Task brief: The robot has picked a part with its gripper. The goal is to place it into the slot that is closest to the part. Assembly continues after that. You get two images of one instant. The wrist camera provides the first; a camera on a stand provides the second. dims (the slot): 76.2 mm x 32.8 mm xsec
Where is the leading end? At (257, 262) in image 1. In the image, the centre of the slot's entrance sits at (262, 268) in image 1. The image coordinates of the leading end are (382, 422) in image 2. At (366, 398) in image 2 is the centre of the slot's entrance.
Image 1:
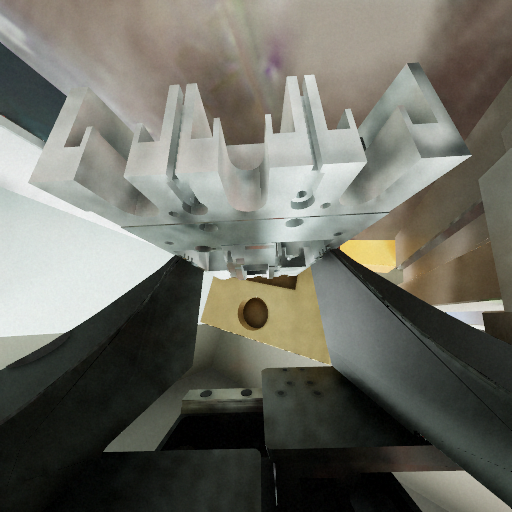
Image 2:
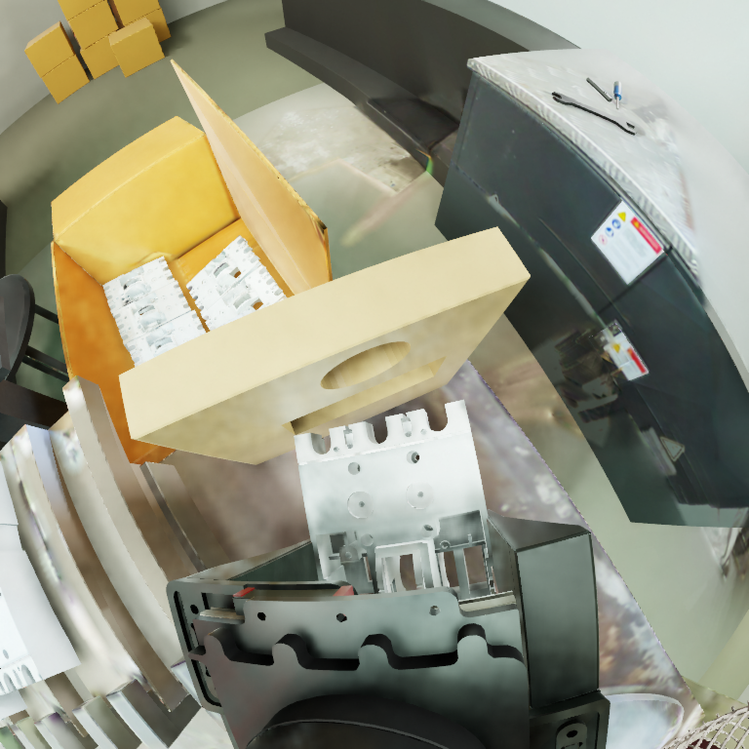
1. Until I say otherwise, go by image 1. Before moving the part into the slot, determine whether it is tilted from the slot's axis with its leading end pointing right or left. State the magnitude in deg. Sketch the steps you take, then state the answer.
Leading end at (257, 262)
50 mm back along its center line: (255, 246)
If it were straight, that would be at (239, 244)
The difference has a component of 15.5 px right
At about 1.33 px/mm, that's 15.5 / 1.33 = 11.7 mm
Its back end leans asin(11.7 / 50) = 14° that way, so its leading end points left
Answer: left, 14°

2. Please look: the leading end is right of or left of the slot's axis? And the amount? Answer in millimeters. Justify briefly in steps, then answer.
Leading end at (257, 262), slot at (262, 268)
Gap along the axis ≈ 13.1 mm
Pushed straight in, it lands at (260, 265)
Its miss has a component of 1.8 px left
Scale that way ≈ 0.88 px/mm
Offset = 1.8 / 0.88 = 2.0 mm
Answer: left, 2.0 mm

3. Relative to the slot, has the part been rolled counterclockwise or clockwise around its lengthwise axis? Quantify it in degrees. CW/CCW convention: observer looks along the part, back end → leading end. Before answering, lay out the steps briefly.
Across its leading end, its midline runs from (221, 264) to (293, 260)
Matched to the slot, that would run from (222, 255) to (293, 270)
So it's rolled about 15° counterclockwise
Answer: counterclockwise, 15°

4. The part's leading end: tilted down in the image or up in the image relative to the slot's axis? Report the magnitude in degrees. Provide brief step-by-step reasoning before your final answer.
Leading end at (257, 262)
50 mm back along its center line: (255, 246)
If it were straight, that would be at (239, 244)
The difference has a component of 2.9 px down in the image
At about 1.29 px/mm, that's 2.9 / 1.29 = 2.2 mm
Its back end leans asin(2.2 / 50) = 3° that way, so its leading end points up in the image
Answer: up, 3°
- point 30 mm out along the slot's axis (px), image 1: (254, 260)
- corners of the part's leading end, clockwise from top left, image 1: (221, 250), (292, 246), (295, 275), (220, 279)
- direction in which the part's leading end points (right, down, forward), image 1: [0.03, 0.28, 0.96]
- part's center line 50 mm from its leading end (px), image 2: (402, 531)
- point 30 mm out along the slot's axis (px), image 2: (393, 458)
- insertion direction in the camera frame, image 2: [-0.40, -0.88, 0.25]
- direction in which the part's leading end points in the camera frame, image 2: [-0.17, -0.95, 0.27]
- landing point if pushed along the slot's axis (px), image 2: (371, 397)
